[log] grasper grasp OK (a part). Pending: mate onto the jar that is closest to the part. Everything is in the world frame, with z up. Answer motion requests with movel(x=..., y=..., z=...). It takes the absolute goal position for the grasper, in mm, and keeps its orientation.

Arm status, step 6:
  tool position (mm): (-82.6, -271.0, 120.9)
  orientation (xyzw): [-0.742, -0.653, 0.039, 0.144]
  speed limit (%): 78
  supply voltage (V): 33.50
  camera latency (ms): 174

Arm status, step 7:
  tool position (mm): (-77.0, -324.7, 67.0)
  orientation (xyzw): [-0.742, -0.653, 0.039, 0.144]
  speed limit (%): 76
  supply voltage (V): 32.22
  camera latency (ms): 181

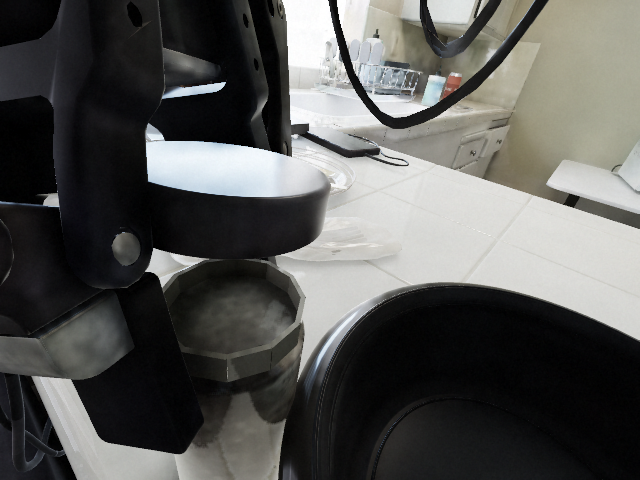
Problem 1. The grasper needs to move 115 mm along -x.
movel(x=-192.0, y=-324.7, z=67.0)

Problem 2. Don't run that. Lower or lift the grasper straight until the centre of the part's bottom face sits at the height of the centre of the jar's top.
movel(x=-77.0, y=-324.7, z=42.4)
